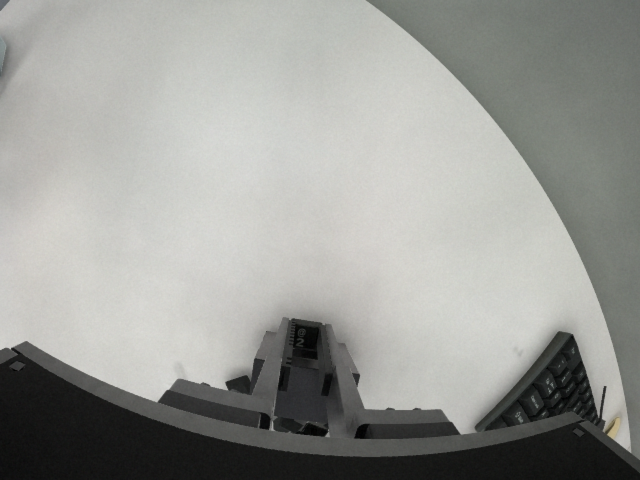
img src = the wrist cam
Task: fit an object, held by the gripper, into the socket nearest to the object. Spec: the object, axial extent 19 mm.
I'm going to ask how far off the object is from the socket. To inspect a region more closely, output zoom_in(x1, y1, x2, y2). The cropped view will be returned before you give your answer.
zoom_in(270, 300, 370, 400)
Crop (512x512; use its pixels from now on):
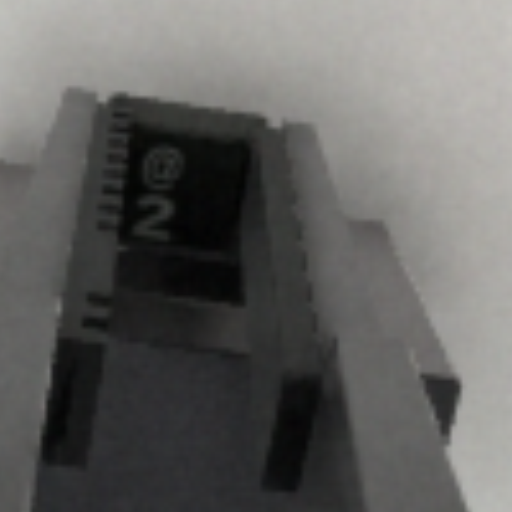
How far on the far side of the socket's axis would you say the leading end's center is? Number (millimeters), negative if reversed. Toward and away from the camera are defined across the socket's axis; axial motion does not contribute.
0
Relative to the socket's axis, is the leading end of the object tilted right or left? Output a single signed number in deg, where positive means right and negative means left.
0
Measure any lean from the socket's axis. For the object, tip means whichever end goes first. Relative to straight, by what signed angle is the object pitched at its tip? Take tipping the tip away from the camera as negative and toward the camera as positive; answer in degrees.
-4°
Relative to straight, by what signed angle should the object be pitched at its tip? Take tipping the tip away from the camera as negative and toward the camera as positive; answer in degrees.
+4°
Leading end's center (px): (164, 258)
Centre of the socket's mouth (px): (194, 273)
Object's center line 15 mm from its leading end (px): (185, 137)
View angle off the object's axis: 67°
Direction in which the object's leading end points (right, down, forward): [-0.17, 0.99, 0.02]
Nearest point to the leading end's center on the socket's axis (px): (196, 263)
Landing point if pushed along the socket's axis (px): (162, 267)
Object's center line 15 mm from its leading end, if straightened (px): (187, 135)
